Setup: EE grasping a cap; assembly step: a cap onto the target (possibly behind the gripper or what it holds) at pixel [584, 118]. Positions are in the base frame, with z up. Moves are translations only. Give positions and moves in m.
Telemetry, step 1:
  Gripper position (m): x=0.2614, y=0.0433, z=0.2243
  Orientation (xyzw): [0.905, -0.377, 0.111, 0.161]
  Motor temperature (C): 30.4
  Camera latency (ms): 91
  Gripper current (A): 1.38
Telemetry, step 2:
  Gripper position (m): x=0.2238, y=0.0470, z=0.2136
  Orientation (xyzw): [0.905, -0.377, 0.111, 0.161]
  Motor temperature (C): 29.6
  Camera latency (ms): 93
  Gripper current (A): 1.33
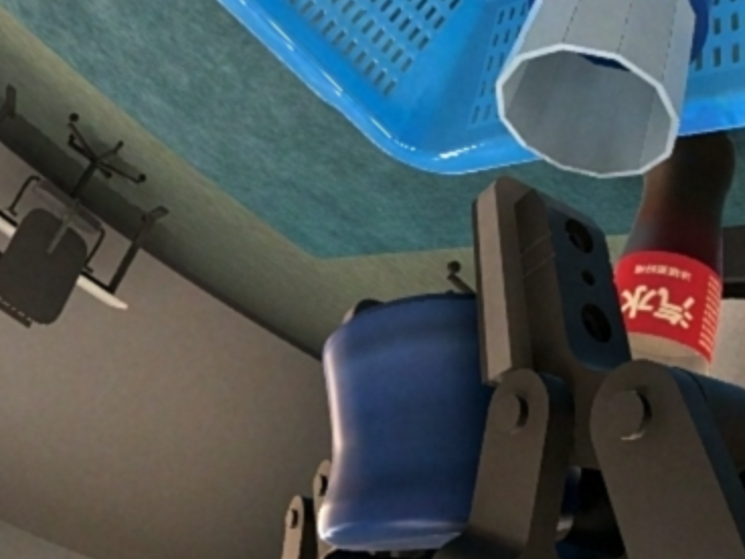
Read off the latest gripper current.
1.33 A
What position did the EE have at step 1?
x=0.2614, y=0.0433, z=0.2243
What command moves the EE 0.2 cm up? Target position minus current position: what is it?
x=0.0000, y=0.0000, z=0.0020
